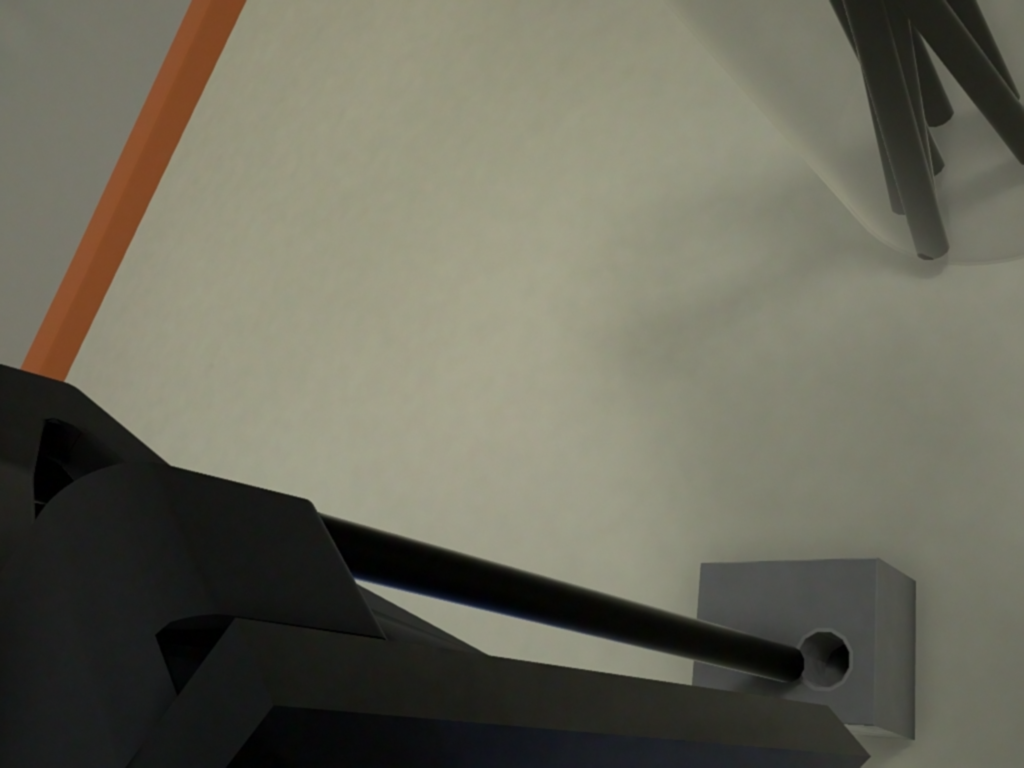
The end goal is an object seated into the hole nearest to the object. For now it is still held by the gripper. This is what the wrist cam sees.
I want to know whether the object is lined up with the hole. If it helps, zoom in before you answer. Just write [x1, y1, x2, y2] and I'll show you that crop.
[700, 590, 870, 760]
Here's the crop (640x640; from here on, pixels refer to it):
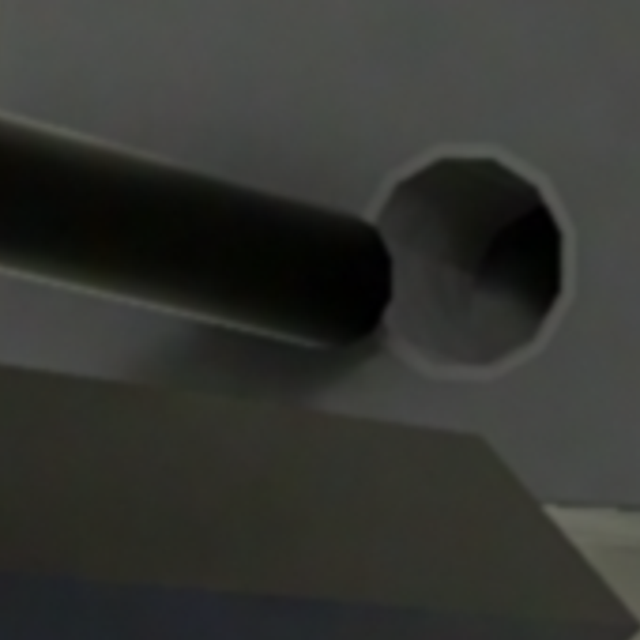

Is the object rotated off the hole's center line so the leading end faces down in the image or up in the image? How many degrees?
4 degrees up

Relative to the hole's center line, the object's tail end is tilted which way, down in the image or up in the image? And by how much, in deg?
4 degrees down

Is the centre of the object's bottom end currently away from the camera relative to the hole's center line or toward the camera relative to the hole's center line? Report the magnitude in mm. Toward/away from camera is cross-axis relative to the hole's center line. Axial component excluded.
6.4 mm away

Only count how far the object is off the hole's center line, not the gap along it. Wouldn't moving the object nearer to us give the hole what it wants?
Yes

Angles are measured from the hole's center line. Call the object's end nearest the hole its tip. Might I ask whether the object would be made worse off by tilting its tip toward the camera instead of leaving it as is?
Yes

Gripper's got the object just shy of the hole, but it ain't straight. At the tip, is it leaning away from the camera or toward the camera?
Toward
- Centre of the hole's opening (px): (463, 260)
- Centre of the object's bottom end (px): (332, 278)
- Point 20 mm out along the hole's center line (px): (321, 199)
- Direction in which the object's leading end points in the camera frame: [0.69, 0.30, 0.66]
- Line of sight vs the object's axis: 32 degrees
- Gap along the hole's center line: 2.9 mm
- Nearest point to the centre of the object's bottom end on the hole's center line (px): (443, 252)
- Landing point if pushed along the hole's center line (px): (352, 286)
